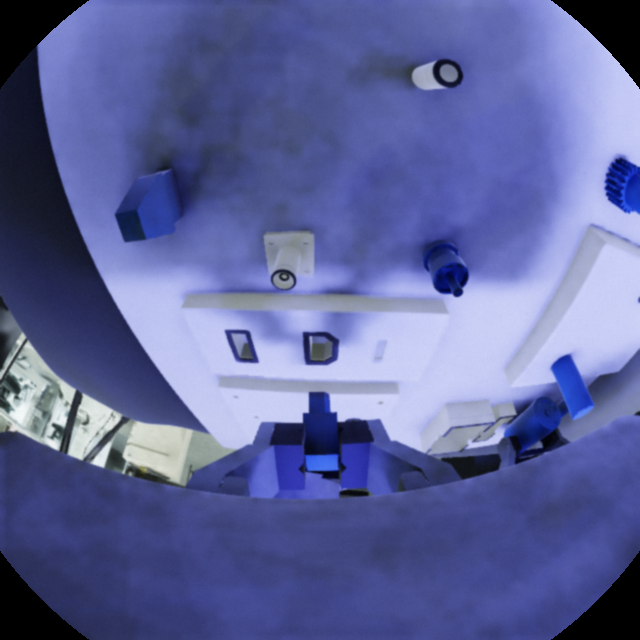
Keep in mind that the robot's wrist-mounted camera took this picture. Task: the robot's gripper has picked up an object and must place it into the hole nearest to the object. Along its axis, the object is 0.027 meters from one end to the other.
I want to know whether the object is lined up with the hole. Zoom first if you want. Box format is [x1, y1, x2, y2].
[240, 280, 450, 490]
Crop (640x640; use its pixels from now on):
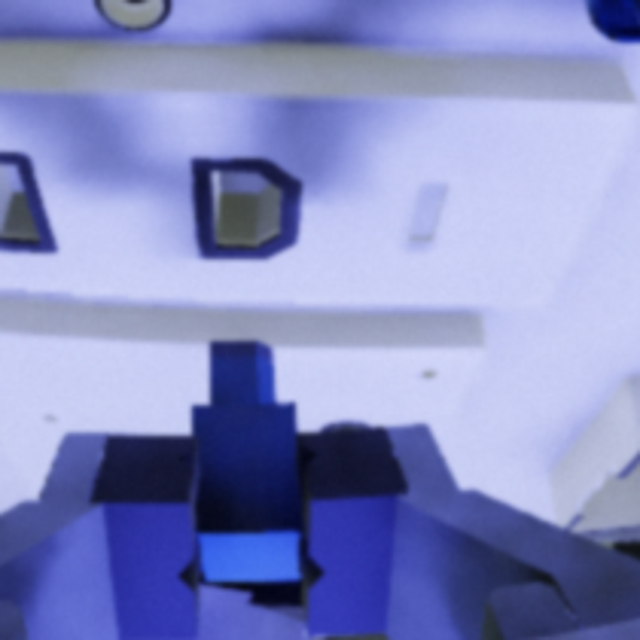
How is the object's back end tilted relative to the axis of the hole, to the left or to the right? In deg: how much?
Right, 4 deg
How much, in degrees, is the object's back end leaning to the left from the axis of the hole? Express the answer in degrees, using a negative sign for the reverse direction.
-4
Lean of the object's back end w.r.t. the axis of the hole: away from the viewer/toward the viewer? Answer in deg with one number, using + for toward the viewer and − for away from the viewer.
2
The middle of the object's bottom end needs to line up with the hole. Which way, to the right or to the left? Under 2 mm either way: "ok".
ok
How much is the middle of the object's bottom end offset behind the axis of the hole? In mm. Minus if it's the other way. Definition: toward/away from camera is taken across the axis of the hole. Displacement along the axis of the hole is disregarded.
4.5
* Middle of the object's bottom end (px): [243, 371]
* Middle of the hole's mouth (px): [246, 213]
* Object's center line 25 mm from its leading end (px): [249, 545]
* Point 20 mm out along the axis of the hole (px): [241, 328]
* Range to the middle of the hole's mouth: 12.4 cm
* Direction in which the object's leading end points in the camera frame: [-0.03, -0.68, 0.73]
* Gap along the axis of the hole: 24.2 mm
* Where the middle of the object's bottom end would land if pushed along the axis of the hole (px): [249, 232]
